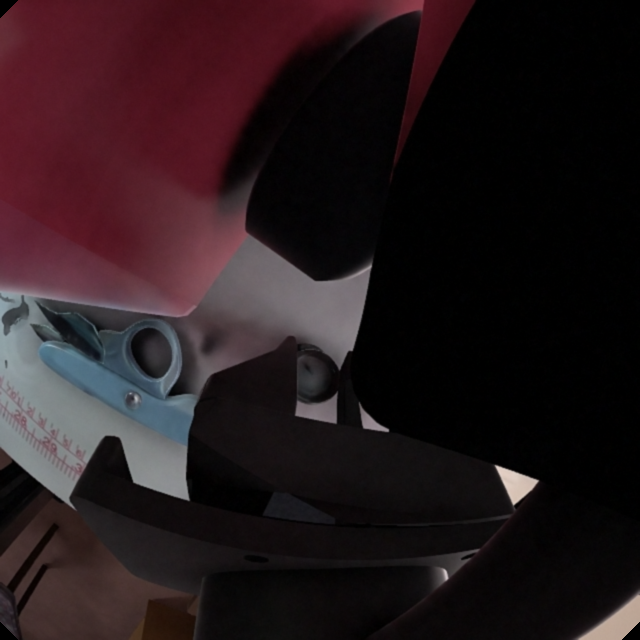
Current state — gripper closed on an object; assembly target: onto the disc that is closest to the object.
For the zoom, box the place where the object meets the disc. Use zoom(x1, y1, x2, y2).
zoom(240, 320, 360, 440)
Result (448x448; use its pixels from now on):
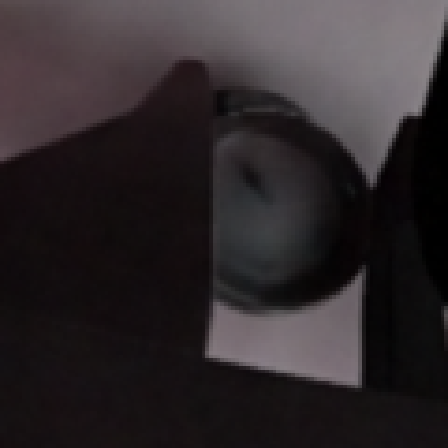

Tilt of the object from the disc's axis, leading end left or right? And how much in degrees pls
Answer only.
Left, 1°

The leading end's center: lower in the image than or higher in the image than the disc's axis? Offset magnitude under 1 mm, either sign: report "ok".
ok

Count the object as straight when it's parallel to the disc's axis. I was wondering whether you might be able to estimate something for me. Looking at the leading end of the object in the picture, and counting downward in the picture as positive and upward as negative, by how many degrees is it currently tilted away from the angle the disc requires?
+28°
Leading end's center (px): (268, 214)
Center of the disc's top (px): (241, 195)
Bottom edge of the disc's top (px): (242, 298)
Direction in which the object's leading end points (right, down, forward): [-0.26, 0.48, 0.84]
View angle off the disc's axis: 16°
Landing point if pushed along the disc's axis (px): (239, 195)
